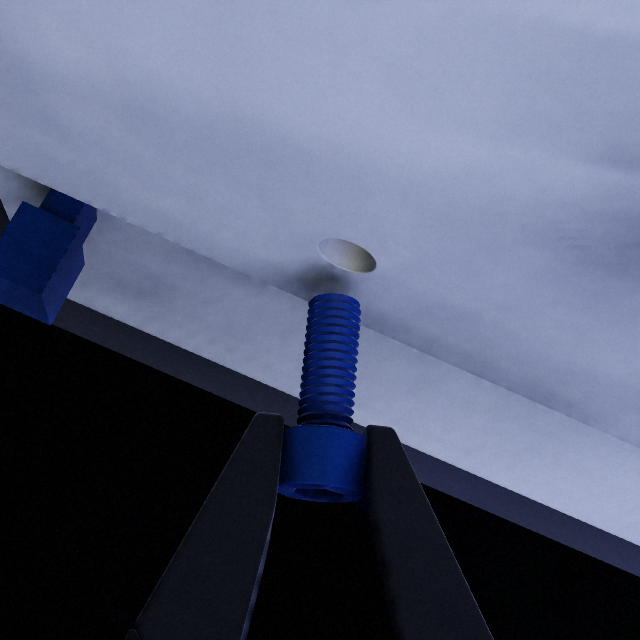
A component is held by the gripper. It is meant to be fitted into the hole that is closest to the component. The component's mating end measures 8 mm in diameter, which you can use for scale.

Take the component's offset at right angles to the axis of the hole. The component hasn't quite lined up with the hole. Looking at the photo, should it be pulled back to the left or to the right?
It should be pulled back to the left.
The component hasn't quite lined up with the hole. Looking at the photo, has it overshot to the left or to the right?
It has overshot to the right.
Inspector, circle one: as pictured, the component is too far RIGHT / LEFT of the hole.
Right
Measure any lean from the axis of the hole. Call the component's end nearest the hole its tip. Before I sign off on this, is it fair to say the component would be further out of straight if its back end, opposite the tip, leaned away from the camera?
No
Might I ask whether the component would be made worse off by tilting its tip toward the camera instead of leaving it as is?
No
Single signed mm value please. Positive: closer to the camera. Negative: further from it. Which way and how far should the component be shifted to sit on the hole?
4
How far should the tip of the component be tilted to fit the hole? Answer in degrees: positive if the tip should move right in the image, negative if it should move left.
+15°
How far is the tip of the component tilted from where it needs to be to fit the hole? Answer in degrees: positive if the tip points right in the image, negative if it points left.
-15°
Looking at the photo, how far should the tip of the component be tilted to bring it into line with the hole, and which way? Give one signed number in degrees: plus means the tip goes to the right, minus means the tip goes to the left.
15°
